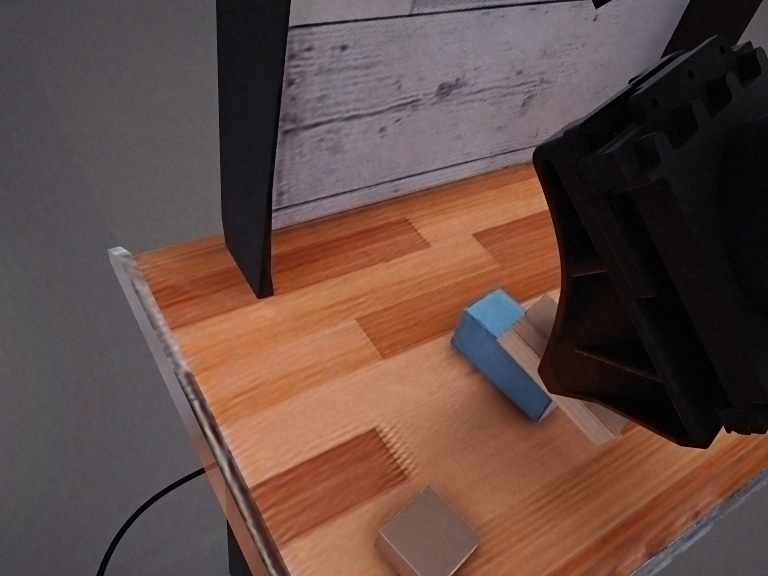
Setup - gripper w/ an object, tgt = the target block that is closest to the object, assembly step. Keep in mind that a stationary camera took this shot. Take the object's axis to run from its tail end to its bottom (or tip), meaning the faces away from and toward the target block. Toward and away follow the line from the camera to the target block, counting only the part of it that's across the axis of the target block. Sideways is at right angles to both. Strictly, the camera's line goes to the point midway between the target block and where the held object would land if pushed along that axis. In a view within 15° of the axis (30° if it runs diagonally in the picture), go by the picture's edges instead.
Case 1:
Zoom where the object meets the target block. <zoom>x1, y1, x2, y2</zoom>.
<zoom>330, 186, 720, 576</zoom>
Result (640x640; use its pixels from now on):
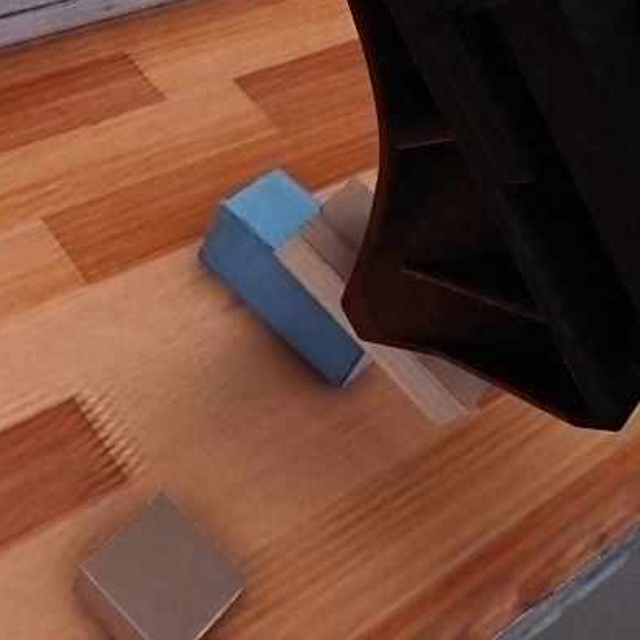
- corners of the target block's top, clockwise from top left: (217, 199), (276, 162), (430, 290), (374, 338)
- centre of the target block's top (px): (322, 244)
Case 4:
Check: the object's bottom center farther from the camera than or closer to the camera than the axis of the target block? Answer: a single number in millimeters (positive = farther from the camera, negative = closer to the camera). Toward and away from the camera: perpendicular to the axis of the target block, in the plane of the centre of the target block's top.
-24.8
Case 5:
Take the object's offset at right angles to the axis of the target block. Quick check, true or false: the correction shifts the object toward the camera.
False
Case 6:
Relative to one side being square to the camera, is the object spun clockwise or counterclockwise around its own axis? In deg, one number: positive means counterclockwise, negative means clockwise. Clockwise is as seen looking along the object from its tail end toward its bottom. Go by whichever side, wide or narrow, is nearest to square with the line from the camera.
+11.6
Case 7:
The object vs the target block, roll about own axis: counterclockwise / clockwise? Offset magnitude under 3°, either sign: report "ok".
counterclockwise
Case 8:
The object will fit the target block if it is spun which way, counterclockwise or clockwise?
clockwise
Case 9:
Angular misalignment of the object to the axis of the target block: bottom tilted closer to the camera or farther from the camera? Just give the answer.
farther
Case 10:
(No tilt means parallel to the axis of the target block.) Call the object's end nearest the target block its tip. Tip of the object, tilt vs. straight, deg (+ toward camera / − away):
-10.5°
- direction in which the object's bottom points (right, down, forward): [-0.26, 0.44, 0.86]
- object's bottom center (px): (381, 306)
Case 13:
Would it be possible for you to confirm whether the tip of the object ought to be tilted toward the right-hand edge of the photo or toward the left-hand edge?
It ought to be tilted toward the right-hand edge.
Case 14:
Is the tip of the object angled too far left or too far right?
Too far left
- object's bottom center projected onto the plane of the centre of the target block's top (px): (360, 338)
